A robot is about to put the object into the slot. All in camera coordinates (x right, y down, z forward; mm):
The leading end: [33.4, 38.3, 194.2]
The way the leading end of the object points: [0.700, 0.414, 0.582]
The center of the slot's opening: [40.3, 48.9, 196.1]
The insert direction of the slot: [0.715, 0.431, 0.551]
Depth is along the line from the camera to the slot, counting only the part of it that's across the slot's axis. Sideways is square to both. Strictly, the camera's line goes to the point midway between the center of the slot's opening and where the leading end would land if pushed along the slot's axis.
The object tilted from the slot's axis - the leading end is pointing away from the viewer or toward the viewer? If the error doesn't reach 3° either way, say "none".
none

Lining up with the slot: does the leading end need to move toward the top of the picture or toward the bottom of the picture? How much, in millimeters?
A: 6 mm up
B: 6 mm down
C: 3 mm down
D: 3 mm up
B

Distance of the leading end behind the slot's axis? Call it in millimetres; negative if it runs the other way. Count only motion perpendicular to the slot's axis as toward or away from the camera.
4

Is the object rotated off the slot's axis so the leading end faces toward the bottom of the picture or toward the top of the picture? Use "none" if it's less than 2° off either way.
none
